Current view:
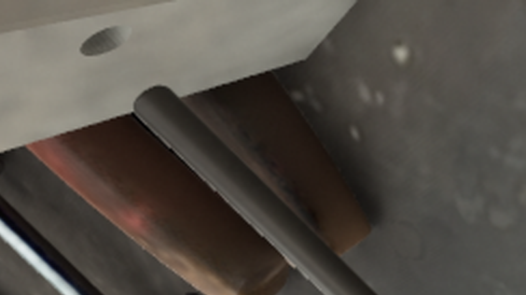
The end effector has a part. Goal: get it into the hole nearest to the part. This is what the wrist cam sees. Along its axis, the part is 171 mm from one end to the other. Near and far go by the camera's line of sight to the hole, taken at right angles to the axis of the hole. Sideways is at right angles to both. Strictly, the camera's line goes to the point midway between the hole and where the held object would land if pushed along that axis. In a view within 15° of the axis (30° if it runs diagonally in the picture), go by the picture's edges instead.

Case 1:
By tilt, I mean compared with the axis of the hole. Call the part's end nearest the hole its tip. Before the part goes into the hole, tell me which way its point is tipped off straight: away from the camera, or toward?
Away
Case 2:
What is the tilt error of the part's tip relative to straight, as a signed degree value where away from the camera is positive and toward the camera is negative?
+6°
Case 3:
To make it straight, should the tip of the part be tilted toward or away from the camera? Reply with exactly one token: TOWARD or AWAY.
TOWARD
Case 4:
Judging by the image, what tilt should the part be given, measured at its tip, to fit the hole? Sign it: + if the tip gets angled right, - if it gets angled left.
6°
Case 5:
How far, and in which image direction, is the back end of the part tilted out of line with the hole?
6° to the right
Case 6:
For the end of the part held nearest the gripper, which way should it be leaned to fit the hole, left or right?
left
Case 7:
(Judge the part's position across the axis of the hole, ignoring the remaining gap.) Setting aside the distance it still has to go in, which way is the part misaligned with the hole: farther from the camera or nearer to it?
Nearer
